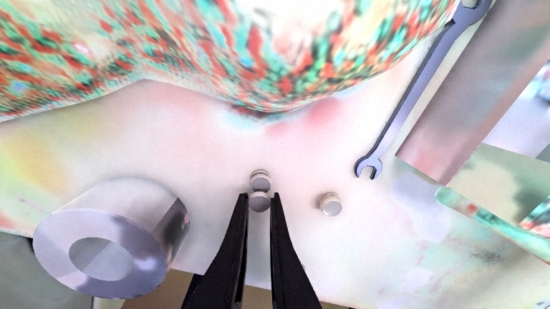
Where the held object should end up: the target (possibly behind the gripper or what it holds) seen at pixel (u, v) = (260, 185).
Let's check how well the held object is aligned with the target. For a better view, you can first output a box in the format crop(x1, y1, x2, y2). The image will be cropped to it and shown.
crop(200, 150, 300, 250)
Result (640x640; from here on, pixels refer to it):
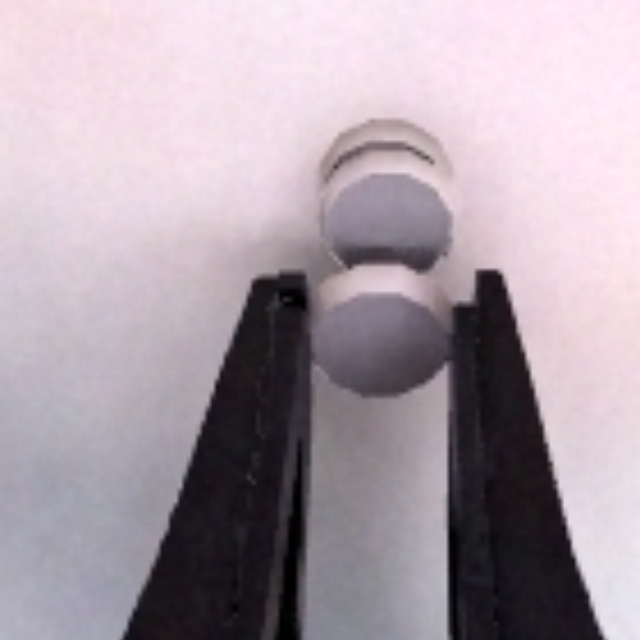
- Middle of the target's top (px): [388, 227]
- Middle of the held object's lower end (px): [381, 317]
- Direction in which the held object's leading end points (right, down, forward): [-0.04, -0.46, 0.89]
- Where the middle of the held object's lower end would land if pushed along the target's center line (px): [384, 273]
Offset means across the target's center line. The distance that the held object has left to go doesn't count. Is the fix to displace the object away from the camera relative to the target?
No
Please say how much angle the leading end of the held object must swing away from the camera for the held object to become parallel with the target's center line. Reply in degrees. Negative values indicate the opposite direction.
5
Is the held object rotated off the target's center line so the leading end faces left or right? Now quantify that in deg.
1 degree left
